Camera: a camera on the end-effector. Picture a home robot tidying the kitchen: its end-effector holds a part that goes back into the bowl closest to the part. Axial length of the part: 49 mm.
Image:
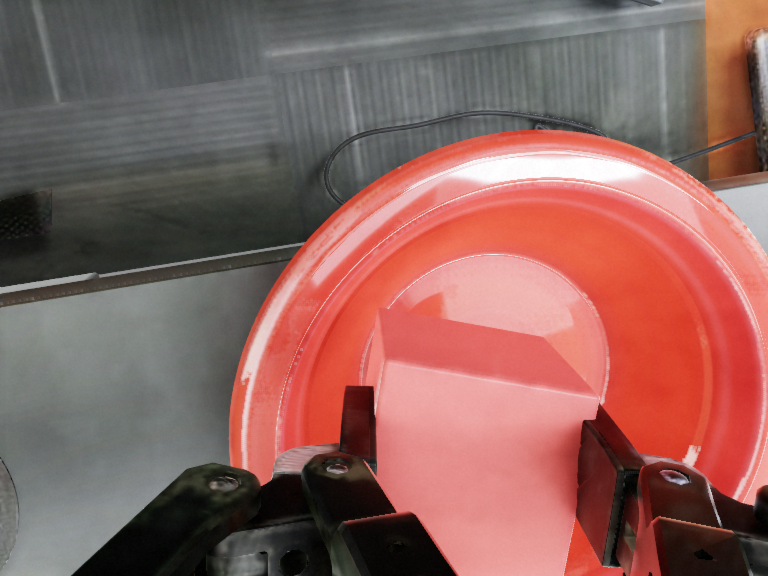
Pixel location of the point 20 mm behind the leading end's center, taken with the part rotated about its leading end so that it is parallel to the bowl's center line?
(465, 432)

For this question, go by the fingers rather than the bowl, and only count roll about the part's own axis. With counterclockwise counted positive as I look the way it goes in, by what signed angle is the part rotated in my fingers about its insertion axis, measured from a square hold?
-8°

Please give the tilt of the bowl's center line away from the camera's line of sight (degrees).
32°

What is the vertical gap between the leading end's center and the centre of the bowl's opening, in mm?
7.1 mm

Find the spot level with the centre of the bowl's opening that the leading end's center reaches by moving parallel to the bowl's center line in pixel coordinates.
(441, 392)

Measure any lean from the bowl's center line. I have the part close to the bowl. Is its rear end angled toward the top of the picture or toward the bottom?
Top

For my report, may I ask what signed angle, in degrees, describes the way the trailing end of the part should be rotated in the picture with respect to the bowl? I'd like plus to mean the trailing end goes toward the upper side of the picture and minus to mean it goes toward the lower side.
-4°

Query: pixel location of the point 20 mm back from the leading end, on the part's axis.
(457, 427)

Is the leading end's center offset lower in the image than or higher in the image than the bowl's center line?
higher

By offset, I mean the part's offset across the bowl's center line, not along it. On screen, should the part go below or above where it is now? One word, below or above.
below

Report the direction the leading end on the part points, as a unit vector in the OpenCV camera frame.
[-0.04, -0.16, 0.99]

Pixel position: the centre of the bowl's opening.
(533, 437)

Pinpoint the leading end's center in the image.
(447, 402)

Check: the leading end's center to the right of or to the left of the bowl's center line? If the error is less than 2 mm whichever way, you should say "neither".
left

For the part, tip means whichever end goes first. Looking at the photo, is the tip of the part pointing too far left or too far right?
It's pointing too far right.

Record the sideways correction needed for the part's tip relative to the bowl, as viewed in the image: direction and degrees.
Left, 6°
